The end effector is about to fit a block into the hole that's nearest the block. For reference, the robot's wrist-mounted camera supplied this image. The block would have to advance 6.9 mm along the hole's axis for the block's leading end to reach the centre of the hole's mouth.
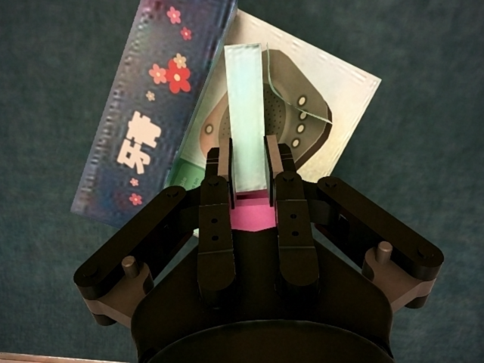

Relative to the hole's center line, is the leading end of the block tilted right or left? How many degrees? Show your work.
Leading end at (251,189)
50 mm back along its center line: (245,103)
If it were straight, that would be at (245,102)
The difference has a component of 0.5 px left
At about 1.85 px/mm, that's 0.5 / 1.85 = 0.3 mm
Its back end leans asin(0.3 / 50) = 0° that way
Answer: 0°
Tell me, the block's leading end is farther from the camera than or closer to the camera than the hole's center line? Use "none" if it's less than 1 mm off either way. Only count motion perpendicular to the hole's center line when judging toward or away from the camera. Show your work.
Leading end at (251,189), hole at (252,196)
Gap along the axis ≈ 6.9 mm
Pushed straight in, it lands at (251,200)
Its miss has a component of 3.8 px closer to the camera
Scale that way ≈ 0.53 px/mm
Offset = 3.8 / 0.53 = 7.2 mm
Answer: Closer
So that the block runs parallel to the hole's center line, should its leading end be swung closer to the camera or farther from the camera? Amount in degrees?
Closer, 6°
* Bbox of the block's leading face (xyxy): [235, 185, 266, 192]
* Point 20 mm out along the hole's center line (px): (250,164)
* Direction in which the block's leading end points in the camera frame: [0.07, 0.93, 0.37]
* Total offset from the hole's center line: 7.2 mm
